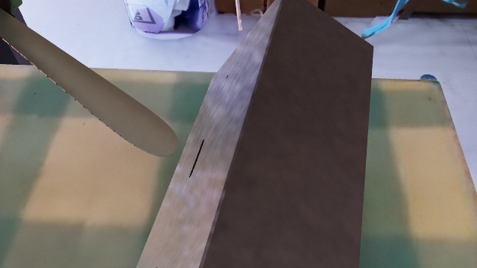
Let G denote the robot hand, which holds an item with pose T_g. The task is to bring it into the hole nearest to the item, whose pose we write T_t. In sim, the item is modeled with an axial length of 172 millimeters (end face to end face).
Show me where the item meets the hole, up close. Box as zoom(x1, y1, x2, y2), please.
zoom(0, 10, 250, 260)
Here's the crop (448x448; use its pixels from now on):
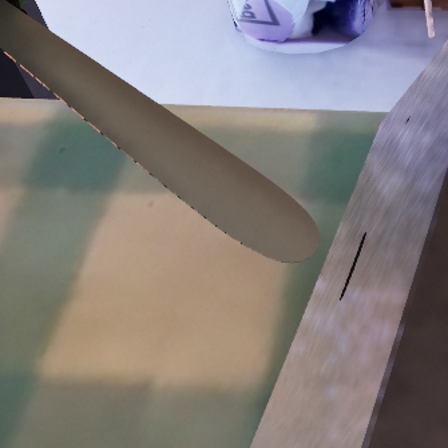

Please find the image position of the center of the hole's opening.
(354, 264)

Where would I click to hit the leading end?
(314, 251)

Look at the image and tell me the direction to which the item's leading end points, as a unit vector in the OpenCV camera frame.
[0.81, 0.58, 0.05]

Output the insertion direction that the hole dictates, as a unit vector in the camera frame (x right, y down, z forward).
[0.84, 0.47, 0.27]

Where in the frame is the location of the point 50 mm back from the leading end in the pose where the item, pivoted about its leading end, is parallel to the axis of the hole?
(61, 120)

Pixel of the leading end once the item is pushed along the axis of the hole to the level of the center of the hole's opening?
(348, 269)

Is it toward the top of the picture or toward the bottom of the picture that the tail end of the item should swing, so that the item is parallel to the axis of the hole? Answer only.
Down

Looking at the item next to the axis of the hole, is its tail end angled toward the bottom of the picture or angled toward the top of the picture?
Up

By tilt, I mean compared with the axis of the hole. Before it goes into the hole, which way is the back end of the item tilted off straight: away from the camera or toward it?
The back end is tilted 12° away from the camera.

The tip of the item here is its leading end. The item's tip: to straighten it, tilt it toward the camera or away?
Away, by 12°.

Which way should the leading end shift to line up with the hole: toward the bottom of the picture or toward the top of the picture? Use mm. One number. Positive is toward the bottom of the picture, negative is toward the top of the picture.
-1.4

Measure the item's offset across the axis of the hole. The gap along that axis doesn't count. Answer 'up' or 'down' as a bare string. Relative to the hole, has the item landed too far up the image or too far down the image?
down

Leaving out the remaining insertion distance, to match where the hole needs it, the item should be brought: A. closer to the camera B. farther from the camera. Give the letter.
A
